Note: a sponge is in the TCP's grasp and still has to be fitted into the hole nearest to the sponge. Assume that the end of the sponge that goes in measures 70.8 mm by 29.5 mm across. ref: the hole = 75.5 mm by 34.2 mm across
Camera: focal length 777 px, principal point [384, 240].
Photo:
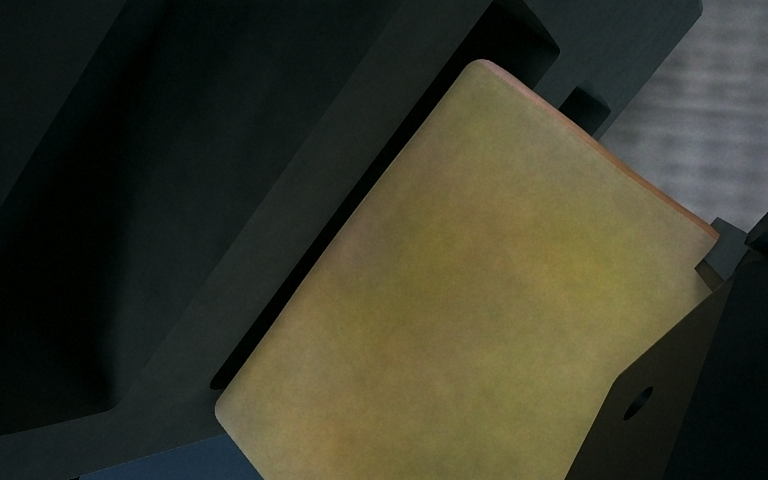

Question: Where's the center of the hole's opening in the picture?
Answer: [391, 213]

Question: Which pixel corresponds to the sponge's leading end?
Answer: [368, 245]

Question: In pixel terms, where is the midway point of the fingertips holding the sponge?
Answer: [602, 458]

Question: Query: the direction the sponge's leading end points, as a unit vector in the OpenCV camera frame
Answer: [-0.67, -0.64, 0.37]

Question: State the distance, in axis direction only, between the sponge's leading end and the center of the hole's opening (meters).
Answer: 0.0004 m

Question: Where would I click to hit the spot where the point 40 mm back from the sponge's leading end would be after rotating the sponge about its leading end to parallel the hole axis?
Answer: [553, 420]

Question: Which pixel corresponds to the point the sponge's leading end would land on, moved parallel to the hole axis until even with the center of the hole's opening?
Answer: [367, 243]

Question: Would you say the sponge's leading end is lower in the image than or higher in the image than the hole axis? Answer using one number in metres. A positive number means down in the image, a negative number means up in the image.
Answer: 0.0063

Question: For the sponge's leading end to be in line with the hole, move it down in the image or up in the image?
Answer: Up

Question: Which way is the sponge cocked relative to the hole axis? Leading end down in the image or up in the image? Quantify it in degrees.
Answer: 0°

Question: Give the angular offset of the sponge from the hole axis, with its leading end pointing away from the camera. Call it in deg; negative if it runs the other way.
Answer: 1

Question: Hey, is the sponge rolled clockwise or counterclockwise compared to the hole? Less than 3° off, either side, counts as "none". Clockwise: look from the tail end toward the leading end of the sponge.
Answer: none

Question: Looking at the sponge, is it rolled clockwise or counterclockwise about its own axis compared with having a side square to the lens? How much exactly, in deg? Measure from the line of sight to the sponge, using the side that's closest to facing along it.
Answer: Counterclockwise, 17°
